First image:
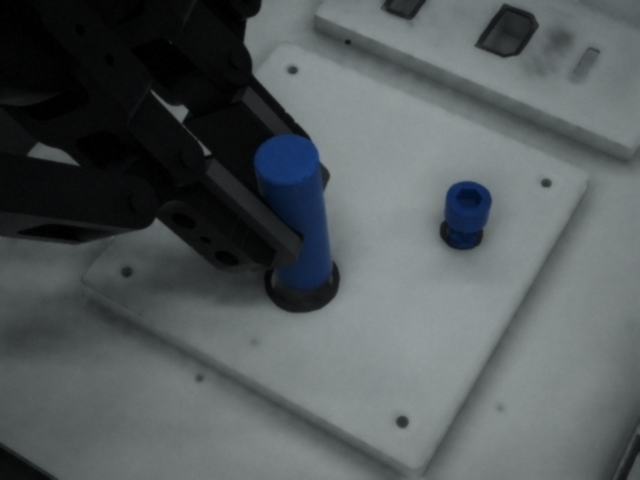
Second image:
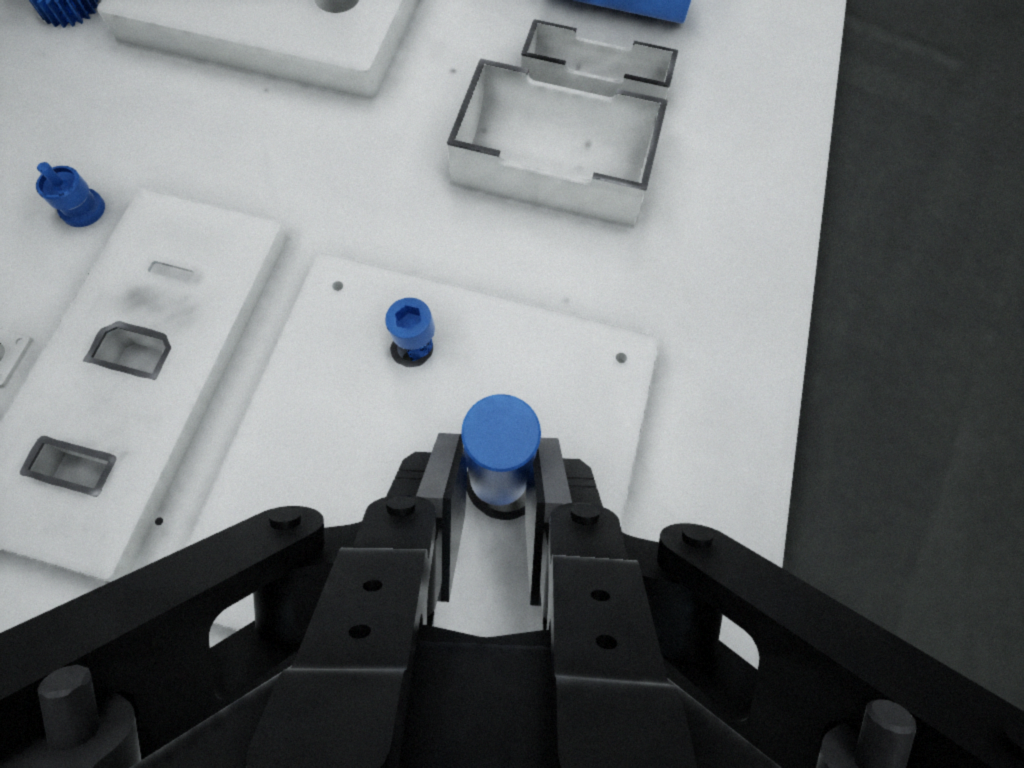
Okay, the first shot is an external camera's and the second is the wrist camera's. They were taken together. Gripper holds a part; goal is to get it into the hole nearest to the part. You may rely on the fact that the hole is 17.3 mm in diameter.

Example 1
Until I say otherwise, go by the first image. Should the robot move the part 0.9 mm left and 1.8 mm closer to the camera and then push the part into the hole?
No. Tilt the part's back end 4° right, pivoting on its bottom. Then make that move, and slide it straight in.
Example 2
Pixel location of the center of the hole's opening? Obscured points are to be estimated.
(302, 279)
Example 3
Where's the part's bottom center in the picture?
(304, 268)
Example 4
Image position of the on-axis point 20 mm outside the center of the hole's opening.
(299, 241)
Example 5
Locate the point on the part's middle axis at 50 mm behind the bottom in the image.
(286, 157)
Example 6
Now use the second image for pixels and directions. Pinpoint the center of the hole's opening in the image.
(506, 480)
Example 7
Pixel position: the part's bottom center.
(499, 476)
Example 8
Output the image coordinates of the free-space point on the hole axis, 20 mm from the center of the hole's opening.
(507, 461)
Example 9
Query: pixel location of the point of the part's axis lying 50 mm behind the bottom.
(499, 431)
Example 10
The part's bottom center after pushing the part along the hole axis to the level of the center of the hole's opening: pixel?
(499, 479)
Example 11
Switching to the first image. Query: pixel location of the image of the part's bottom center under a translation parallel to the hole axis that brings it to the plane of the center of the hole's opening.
(305, 274)
